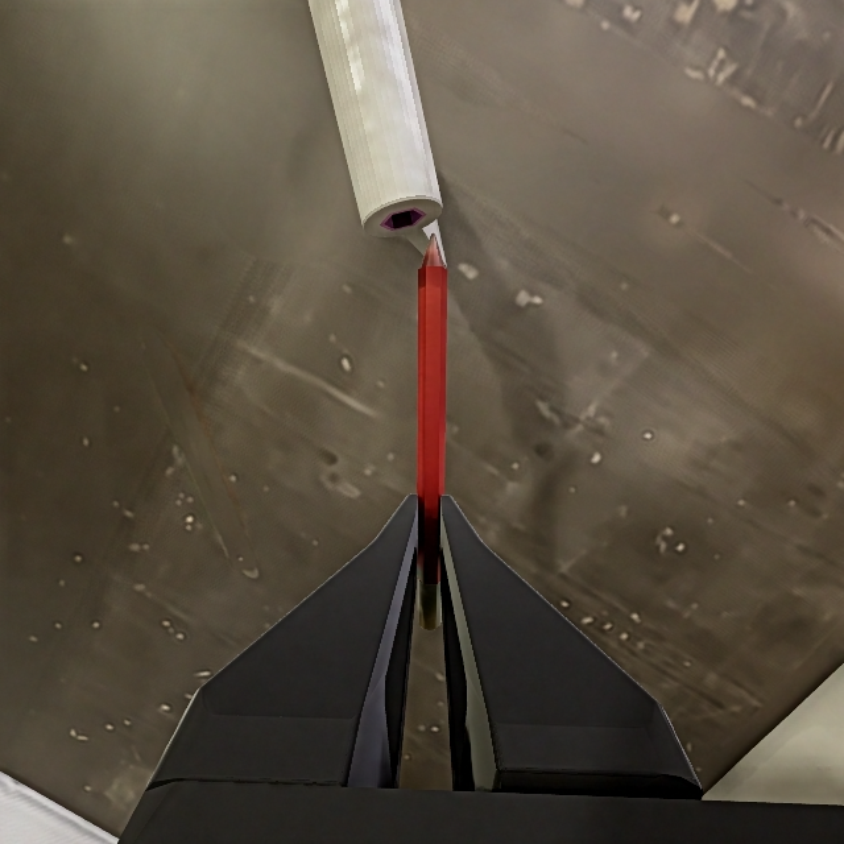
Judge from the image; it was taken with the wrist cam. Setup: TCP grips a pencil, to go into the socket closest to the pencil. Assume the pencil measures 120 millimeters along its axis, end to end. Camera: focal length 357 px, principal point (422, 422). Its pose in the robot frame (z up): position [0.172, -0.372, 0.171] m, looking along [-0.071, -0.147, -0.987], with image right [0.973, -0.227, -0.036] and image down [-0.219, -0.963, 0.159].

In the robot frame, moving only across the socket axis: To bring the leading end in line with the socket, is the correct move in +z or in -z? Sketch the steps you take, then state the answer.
Move right ≈ -7.2 mm, along [1.00, 0.00, 0.04]
Move away from the camera ≈ -7.1 mm, along [0.04, 0.00, -1.00]
z: -7.2 × 0.04 + -7.1 × -1.0 = 6.8 mm
=> +z

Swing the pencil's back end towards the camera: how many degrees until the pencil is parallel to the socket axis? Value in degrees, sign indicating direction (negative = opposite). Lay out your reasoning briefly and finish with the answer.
If it were straight, the pencil would be seen about 72° from end-on
It's seen about 70° from end-on
Its back end leans 72 - 70 = 2° towards the camera, so its leading end points away from the camera
=> -2

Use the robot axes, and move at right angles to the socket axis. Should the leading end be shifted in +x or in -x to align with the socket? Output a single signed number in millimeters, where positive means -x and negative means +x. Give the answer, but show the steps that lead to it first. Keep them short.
Move right ≈ -7.2 mm, along [1.00, 0.00, 0.04]
Move away from the camera ≈ -7.1 mm, along [0.04, 0.00, -1.00]
x: -7.2 × 1.0 + -7.1 × 0.04 = -7.5 mm
=> 7.5

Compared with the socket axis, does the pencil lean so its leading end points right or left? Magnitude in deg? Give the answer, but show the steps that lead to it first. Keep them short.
Leading end at (433, 232)
50 mm back along its center line: (431, 409)
If it were straight, that would be at (470, 405)
The difference has a component of 38.6 px left
At about 3.34 px/mm, that's 38.6 / 3.34 = 11.6 mm
Its back end leans asin(11.6 / 50) = 13° that way, so its leading end points right
=> 13 deg right

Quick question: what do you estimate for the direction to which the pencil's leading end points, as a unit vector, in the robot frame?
[0.23, 0.97, -0.03]

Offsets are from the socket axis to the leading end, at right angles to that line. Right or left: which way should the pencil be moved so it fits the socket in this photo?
left

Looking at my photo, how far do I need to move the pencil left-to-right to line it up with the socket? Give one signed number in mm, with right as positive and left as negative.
-7.2 mm

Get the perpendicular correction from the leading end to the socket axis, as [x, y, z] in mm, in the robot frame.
[-7.5, 0.0, 6.8]

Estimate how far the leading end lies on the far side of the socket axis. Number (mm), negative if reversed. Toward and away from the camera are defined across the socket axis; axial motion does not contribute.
7.1

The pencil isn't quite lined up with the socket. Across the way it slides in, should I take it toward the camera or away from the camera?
toward

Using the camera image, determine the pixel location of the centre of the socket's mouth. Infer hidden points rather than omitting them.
(403, 219)

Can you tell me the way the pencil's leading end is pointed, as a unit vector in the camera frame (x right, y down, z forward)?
[0.01, -0.99, -0.13]

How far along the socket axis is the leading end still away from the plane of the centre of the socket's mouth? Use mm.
2.6 mm

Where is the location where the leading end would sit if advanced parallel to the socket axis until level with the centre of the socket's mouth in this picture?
(431, 222)
